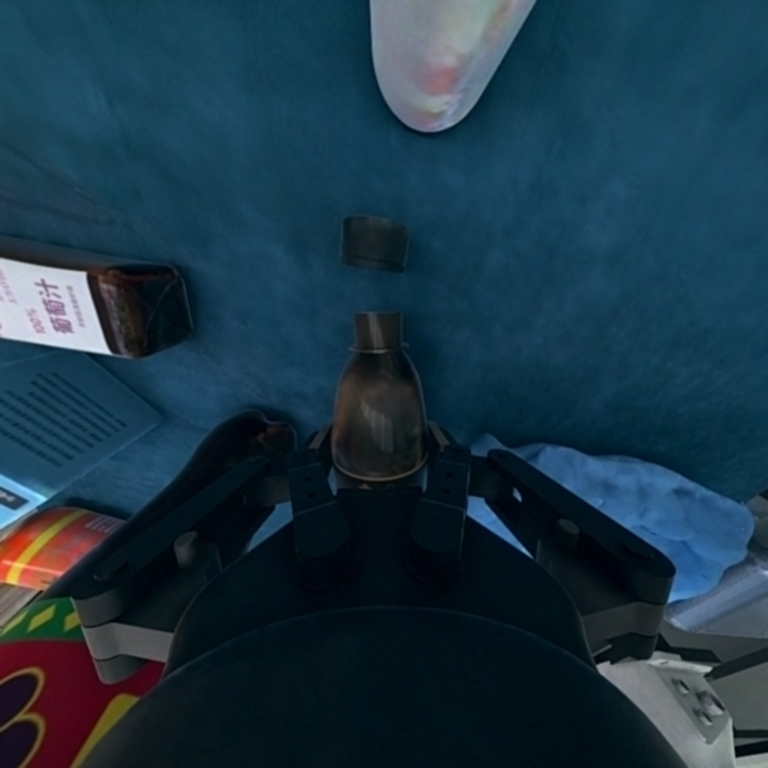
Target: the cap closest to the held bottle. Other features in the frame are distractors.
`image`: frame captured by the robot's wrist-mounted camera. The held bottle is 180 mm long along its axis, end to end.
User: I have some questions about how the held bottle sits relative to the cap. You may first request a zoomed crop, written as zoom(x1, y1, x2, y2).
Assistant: zoom(260, 200, 570, 510)
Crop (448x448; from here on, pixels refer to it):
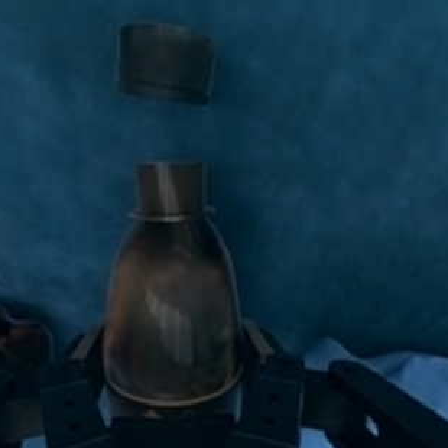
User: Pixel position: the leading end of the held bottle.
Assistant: (170, 162)
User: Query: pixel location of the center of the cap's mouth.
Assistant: (161, 99)
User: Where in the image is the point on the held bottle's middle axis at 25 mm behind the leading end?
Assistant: (171, 231)
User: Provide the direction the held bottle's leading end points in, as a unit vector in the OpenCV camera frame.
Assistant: [-0.02, -0.95, -0.31]
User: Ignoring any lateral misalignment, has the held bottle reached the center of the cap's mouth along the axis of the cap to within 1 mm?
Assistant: No
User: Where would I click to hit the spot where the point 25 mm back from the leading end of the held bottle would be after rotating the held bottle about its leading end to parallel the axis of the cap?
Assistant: (162, 228)
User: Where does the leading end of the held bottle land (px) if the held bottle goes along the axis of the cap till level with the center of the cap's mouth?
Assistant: (177, 101)
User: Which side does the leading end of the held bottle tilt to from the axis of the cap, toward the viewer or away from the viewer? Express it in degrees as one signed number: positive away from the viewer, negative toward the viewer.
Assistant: 9
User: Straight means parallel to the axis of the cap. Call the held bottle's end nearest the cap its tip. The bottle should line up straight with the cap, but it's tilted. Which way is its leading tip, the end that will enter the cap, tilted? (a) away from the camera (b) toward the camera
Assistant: a
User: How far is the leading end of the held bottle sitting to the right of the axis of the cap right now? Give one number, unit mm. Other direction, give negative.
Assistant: 5.1
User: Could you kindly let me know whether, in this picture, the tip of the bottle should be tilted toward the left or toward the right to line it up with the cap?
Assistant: The tip should be tilted toward the right.
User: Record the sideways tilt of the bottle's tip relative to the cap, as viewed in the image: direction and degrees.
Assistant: Left, 8°
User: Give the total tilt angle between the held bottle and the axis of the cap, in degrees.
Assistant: 12
